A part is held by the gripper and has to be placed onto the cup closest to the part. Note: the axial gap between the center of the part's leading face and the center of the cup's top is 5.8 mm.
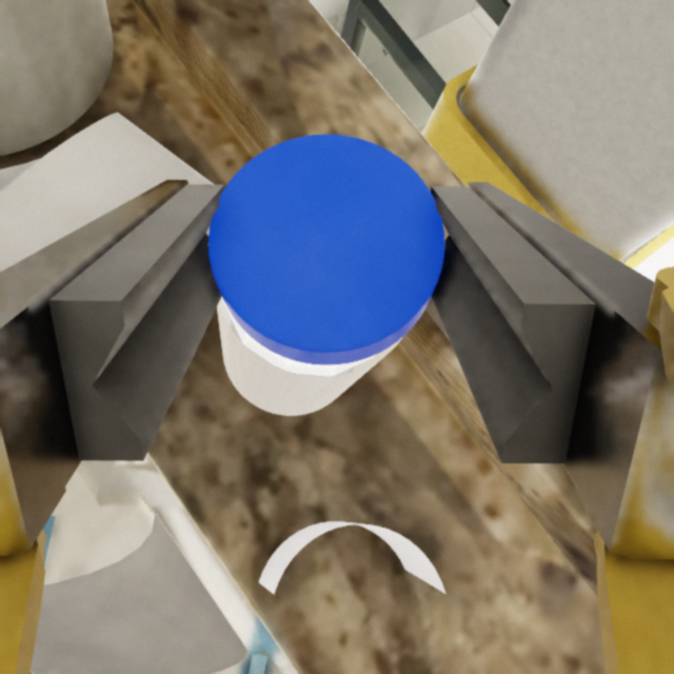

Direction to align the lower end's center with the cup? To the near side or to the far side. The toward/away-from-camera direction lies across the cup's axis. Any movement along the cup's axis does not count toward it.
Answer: Near side
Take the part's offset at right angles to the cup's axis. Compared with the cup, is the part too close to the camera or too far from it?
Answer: Too far
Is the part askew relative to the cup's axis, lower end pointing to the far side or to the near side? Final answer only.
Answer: Far side
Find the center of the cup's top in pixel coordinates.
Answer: [317, 279]
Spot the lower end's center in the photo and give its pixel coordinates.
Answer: [327, 257]
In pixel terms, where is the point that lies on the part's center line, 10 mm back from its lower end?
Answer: [326, 237]
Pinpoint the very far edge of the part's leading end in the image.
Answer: [361, 165]
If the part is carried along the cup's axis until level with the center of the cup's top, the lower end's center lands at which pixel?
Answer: [322, 269]
